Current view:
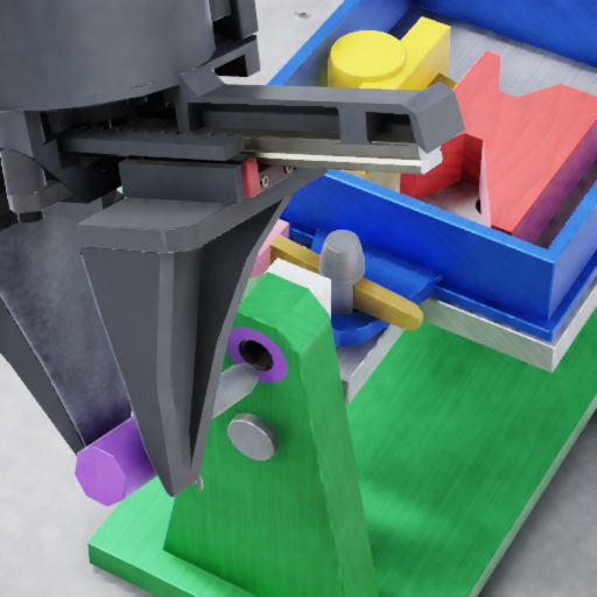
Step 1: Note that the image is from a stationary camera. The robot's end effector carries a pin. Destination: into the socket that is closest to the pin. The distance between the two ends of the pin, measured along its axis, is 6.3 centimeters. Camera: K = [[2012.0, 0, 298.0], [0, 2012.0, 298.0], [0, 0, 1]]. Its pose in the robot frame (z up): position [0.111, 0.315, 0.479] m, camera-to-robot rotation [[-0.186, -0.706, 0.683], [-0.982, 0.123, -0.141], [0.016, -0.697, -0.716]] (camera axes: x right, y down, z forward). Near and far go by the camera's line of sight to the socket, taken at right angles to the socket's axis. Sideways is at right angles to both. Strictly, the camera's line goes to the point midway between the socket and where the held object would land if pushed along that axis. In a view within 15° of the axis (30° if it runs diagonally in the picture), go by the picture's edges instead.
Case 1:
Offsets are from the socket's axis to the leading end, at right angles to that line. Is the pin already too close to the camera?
No
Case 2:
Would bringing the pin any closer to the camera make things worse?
No
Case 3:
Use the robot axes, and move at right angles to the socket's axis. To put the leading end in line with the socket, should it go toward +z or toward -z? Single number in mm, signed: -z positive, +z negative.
-3.7
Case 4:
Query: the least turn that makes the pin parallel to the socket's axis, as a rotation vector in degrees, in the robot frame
[-12, -15, 4]
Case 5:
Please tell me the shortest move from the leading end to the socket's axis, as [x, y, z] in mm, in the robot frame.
[-0.1, 0.0, 3.7]
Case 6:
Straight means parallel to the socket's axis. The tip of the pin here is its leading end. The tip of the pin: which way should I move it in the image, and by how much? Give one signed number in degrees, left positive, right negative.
12°
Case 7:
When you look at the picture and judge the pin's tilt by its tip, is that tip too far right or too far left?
The tip is too far right.
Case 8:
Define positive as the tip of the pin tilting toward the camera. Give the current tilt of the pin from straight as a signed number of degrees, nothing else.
-16
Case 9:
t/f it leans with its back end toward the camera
true
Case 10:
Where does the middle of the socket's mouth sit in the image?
(256, 354)
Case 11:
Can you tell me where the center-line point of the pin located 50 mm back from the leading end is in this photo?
(133, 453)
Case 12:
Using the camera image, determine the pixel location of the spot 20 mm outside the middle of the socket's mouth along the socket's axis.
(215, 408)
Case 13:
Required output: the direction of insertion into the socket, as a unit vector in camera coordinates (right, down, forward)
[0.49, -0.63, 0.61]
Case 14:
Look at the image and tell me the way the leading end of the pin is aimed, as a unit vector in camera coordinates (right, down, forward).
[0.51, -0.34, 0.79]
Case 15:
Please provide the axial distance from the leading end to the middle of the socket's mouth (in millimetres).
3.4 mm
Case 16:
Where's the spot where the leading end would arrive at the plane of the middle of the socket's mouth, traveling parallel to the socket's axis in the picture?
(256, 364)
